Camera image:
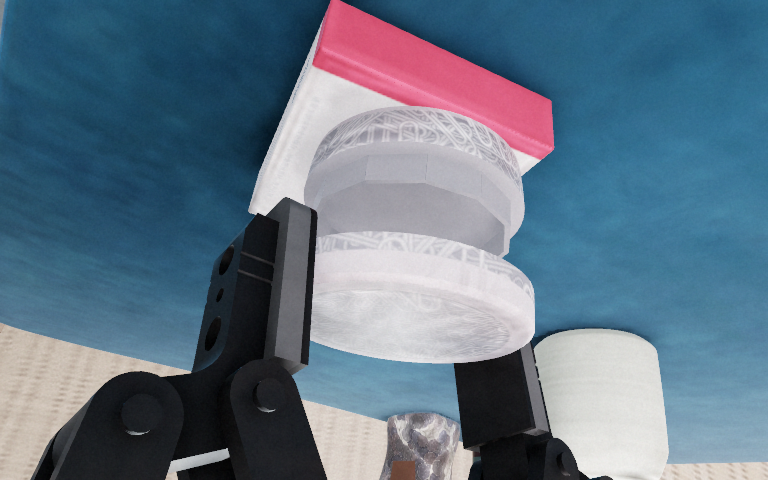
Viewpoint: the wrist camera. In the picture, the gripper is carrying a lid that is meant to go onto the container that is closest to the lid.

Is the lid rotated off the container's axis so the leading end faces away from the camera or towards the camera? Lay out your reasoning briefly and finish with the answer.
If it were straight, the lid would be seen about 66° from end-on
It's seen about 69° from end-on
Its rear end leans 69 - 66 = 3° away from the camera, so its leading end points towards the camera
Answer: Towards
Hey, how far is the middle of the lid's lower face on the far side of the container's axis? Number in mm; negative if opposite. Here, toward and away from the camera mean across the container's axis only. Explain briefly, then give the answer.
Leading end at x=402, y=291, container at x=409, y=238
Gap along the axis ≈ 19.7 mm
Pushed straight on, it lands at x=409, y=223
Its miss has a component of 15.1 px towards the camera
Scale that way ≈ 1.87 px/mm
Offset = 15.1 / 1.87 = 8.1 mm
Answer: -8.1
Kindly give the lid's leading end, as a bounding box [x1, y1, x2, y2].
[276, 231, 533, 331]
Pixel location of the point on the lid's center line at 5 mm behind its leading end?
x=400, y=310
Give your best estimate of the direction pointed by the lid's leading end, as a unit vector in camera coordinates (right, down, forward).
[0.12, -0.89, 0.45]
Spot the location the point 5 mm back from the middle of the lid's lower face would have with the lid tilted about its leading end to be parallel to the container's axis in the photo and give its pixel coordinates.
x=400, y=310
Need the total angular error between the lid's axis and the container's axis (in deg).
3
